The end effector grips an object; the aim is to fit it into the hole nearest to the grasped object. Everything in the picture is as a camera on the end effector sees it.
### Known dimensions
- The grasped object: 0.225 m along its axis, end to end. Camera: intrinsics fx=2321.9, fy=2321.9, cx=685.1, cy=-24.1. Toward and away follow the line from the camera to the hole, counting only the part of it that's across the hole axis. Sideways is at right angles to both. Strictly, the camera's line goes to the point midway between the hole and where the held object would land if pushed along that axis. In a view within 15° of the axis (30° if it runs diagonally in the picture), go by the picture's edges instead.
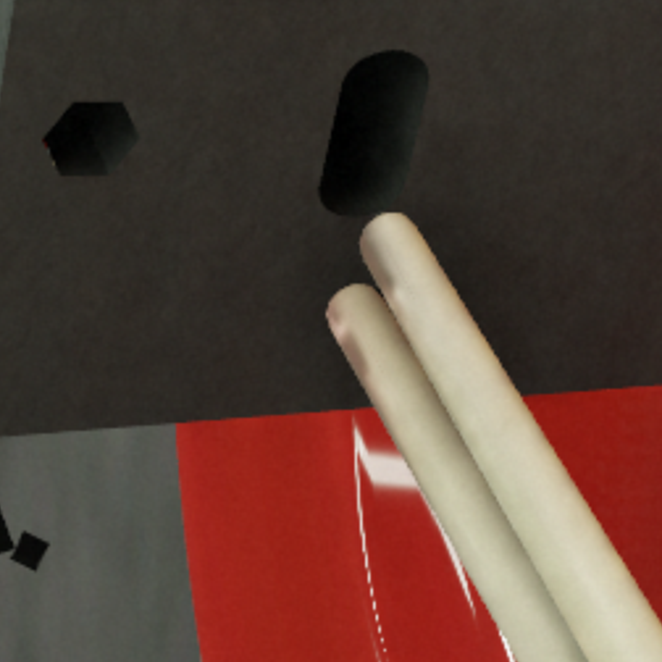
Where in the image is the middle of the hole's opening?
(374, 134)
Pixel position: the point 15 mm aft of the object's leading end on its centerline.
(473, 448)
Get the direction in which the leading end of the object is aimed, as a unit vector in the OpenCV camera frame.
[-0.52, -0.68, 0.51]
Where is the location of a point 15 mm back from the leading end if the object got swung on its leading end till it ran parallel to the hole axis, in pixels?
(448, 404)
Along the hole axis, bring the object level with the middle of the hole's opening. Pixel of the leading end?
(307, 168)
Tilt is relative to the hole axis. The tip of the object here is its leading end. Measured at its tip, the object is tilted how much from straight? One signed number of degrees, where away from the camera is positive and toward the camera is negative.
-20°
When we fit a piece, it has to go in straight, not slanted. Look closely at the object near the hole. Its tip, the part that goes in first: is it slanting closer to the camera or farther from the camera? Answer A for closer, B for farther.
A
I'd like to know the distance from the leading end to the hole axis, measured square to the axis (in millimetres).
5.0 mm
